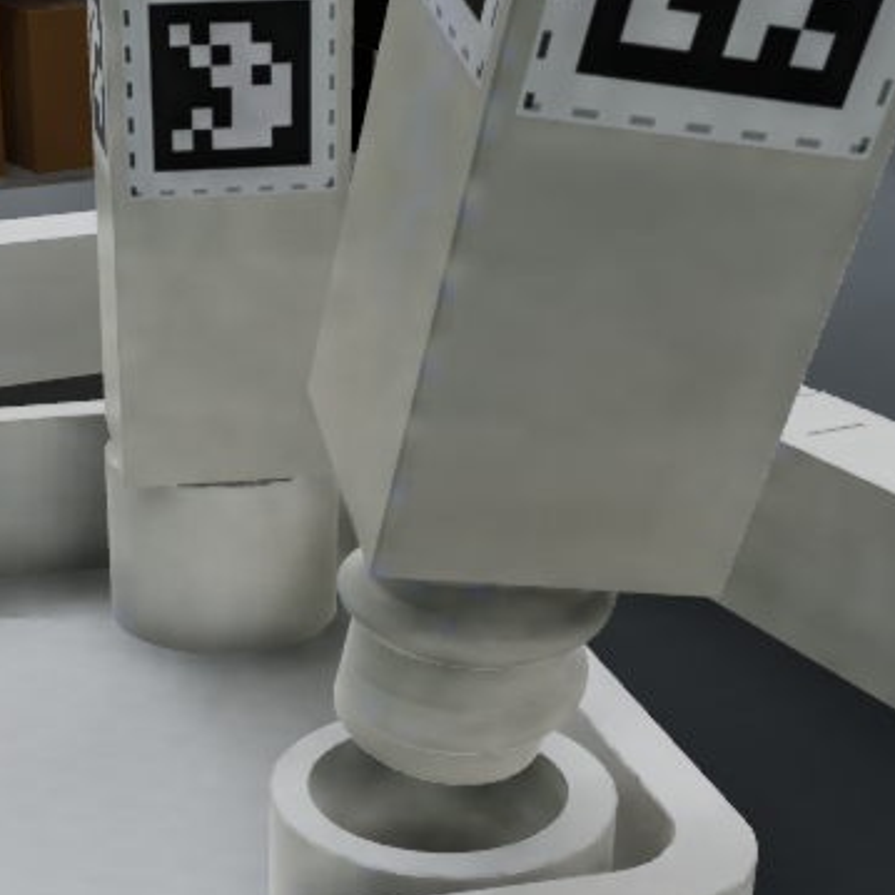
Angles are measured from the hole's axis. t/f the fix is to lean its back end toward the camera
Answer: false
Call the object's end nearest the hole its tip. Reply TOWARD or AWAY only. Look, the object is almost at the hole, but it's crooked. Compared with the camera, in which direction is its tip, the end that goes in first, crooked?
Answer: AWAY
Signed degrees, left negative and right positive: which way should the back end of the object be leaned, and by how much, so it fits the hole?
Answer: -11°
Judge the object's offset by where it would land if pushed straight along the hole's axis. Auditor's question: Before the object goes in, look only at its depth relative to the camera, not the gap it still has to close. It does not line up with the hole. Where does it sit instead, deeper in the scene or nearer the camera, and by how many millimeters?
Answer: Deeper in the scene, 2.0 mm
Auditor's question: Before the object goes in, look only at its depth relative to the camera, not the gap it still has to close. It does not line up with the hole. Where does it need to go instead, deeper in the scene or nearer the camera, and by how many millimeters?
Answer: Nearer the camera, 2.0 mm
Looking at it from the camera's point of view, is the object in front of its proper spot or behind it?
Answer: behind
